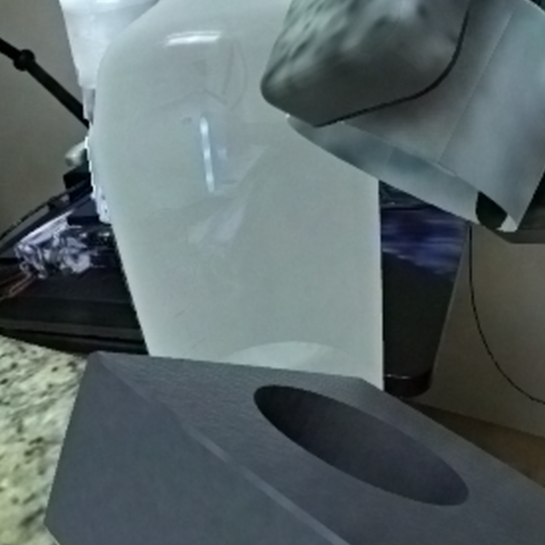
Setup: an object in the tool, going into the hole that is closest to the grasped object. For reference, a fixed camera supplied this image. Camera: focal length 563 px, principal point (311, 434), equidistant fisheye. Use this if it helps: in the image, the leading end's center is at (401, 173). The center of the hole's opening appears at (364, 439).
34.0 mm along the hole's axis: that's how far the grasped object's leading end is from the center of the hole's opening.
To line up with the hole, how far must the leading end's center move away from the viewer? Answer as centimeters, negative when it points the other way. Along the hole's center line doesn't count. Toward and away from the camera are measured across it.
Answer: +0.67
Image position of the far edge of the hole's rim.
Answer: (369, 414)
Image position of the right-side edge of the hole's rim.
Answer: (468, 489)
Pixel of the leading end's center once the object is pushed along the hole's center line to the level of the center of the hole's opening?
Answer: (288, 418)
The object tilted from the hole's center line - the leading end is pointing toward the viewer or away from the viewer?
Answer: away
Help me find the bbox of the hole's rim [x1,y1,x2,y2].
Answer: [253, 385, 467, 505]
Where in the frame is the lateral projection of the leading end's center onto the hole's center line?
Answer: (471, 216)
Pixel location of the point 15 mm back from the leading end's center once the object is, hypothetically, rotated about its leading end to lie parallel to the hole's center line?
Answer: (449, 72)
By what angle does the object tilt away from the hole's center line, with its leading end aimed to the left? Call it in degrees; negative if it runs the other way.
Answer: +1
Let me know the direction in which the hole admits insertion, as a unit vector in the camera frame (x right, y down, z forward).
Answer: [-0.41, 0.87, 0.29]
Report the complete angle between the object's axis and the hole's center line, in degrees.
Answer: 3 degrees
